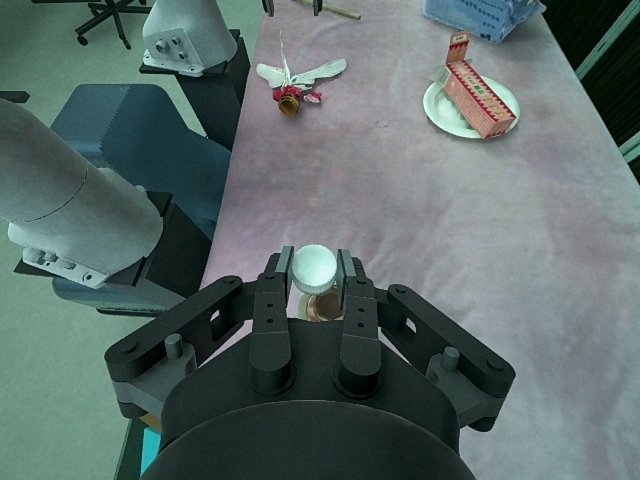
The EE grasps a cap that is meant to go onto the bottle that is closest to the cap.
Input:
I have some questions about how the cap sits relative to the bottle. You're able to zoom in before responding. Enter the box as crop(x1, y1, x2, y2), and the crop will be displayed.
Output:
crop(260, 230, 380, 350)
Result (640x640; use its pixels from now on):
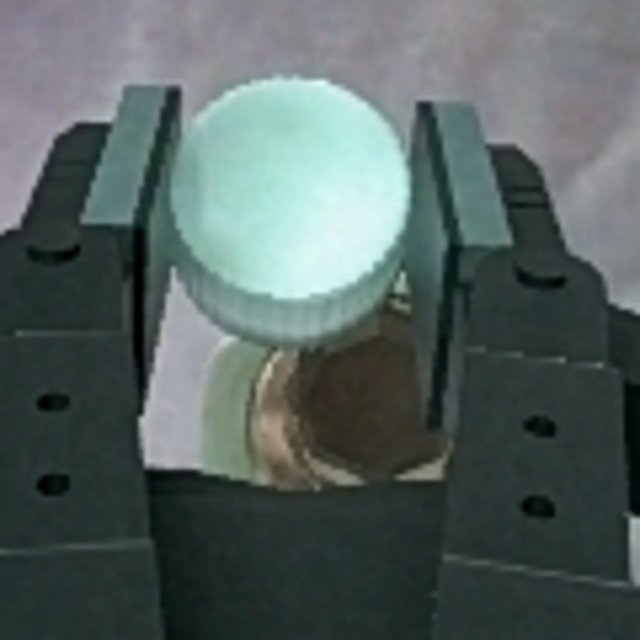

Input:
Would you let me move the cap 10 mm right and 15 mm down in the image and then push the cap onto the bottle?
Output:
Not yet. Tilt the cap's top 4° left and 4° down in the image, pivoting on its lower end. Then make that move, and guide it straight on.

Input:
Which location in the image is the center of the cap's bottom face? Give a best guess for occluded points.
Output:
(288, 237)

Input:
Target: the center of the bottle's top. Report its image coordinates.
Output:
(375, 389)

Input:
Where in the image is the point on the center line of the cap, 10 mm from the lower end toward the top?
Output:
(289, 204)

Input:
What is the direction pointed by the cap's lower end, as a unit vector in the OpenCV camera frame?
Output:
[-0.03, 0.49, 0.87]

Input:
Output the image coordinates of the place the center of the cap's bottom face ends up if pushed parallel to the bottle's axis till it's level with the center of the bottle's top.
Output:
(296, 274)

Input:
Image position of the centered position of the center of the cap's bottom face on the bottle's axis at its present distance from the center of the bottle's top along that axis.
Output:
(374, 359)

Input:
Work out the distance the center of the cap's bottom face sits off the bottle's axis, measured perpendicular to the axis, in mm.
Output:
18
